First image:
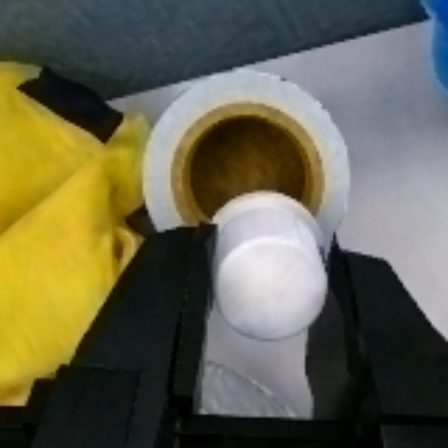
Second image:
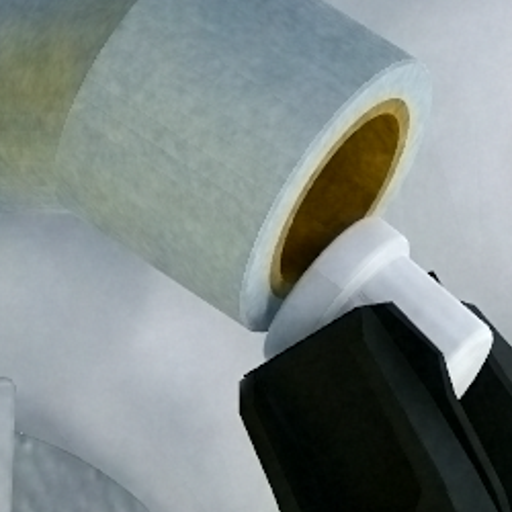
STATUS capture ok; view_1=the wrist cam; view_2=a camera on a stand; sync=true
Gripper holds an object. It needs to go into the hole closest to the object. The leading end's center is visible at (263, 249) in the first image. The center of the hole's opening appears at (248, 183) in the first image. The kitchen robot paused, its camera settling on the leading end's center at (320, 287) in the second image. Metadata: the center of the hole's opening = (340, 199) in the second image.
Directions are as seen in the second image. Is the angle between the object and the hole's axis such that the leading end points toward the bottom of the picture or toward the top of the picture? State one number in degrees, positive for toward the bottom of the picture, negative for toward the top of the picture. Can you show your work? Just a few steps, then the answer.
Leading end at (320, 287)
10 mm back along its center line: (375, 330)
If it were straight, that would be at (377, 324)
The difference has a component of 6.2 px toward the bottom of the picture
At about 7.21 px/mm, that's 6.2 / 7.21 = 0.9 mm
Its rear end leans asin(0.9 / 10) = 5° that way, so its leading end points toward the top of the picture
So: -5

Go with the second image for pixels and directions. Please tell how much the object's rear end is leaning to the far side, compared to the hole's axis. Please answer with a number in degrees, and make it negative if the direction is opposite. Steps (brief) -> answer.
Leading end at (320, 287)
10 mm back along its center line: (375, 330)
If it were straight, that would be at (377, 324)
The difference has a component of 1.3 px to the far side
At about 2.06 px/mm, that's 1.3 / 2.06 = 0.6 mm
Its rear end leans asin(0.6 / 10) = 3° that way, so its leading end points to the near side
So: 3

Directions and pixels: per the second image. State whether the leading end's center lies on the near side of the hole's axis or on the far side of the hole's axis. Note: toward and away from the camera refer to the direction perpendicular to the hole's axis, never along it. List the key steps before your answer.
Leading end at (320, 287), hole at (340, 199)
Gap along the axis ≈ 1.9 mm
Pushed straight in, it lands at (309, 279)
Its miss has a component of 17.9 px to the far side
Scale that way ≈ 2.22 px/mm
Offset = 17.9 / 2.22 = 8.1 mm
So: Far side

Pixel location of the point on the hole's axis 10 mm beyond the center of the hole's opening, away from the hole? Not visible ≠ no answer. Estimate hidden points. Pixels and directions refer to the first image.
(249, 187)

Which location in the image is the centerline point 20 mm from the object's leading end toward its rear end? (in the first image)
(270, 284)

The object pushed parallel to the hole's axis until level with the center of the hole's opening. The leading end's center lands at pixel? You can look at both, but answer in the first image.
(263, 248)
